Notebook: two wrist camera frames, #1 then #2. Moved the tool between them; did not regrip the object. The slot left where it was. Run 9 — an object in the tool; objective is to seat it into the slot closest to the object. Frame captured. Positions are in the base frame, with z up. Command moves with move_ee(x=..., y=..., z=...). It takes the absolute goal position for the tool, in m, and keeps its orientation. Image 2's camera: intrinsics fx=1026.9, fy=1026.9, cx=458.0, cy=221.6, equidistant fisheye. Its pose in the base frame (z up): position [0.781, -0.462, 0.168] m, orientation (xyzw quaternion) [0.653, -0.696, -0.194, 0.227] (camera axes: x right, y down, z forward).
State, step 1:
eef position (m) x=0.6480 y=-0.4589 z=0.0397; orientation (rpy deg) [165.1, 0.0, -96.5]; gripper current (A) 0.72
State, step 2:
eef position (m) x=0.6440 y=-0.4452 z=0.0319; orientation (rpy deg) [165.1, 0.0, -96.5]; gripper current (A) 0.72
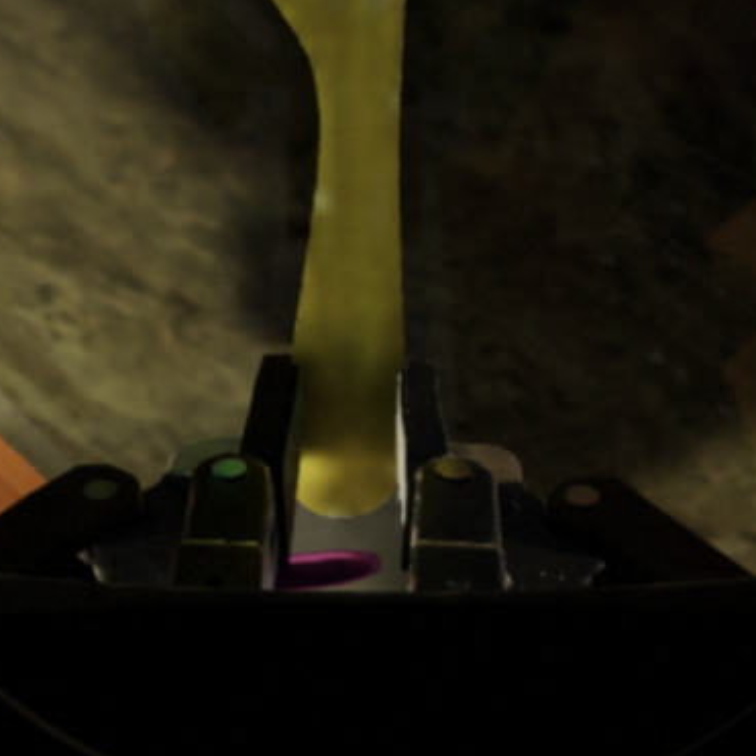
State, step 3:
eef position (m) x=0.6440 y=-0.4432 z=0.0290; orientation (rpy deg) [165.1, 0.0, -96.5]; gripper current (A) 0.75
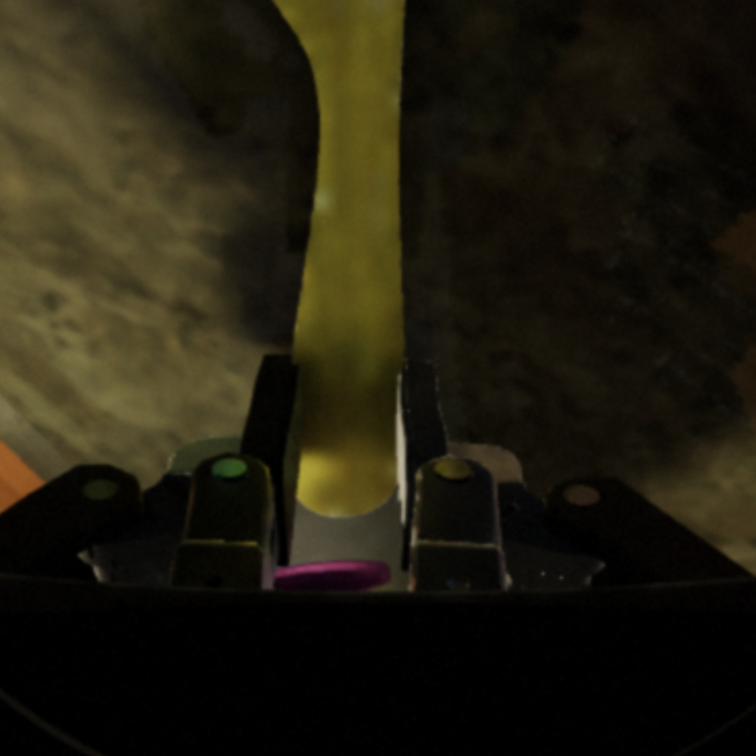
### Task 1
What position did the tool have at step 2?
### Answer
x=0.6440 y=-0.4452 z=0.0319
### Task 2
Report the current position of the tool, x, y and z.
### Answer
x=0.6440 y=-0.4432 z=0.0290
